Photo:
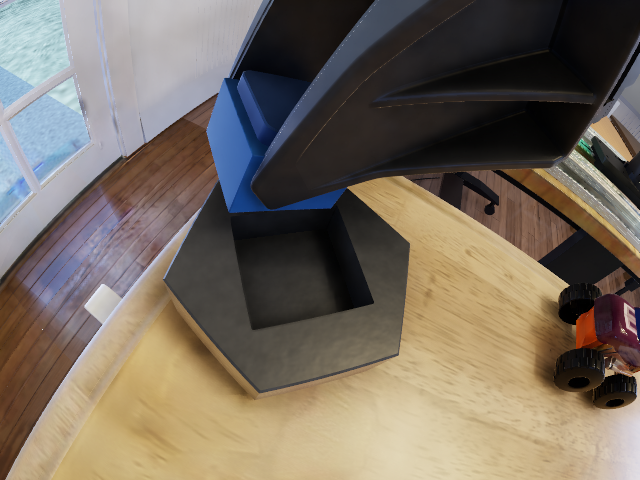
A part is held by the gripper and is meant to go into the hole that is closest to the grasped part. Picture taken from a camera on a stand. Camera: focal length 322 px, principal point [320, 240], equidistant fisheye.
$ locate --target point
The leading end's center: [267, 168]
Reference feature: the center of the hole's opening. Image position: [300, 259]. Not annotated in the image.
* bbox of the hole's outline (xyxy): [229, 205, 375, 330]
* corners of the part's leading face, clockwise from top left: [205, 130], [294, 137], [331, 209], [228, 213]
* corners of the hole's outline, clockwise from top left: [229, 215], [337, 205], [375, 304], [251, 330]
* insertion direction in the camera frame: [-0.24, 0.53, 0.82]
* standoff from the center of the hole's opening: 13.7 mm
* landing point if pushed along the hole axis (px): [262, 197]
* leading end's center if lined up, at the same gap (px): [309, 234]
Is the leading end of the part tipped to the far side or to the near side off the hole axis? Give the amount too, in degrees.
near side, 7°
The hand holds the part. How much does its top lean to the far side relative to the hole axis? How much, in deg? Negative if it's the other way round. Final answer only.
7
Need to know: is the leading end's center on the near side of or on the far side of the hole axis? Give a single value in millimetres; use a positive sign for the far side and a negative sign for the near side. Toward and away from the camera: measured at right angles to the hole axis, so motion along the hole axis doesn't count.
19.6
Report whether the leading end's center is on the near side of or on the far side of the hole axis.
far side
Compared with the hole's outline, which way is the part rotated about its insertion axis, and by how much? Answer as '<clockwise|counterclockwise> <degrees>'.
counterclockwise 7
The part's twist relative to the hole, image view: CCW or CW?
CCW
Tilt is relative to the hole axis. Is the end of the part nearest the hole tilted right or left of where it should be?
left
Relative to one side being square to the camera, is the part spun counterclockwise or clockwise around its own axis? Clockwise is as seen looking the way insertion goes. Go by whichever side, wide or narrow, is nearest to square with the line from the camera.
counterclockwise
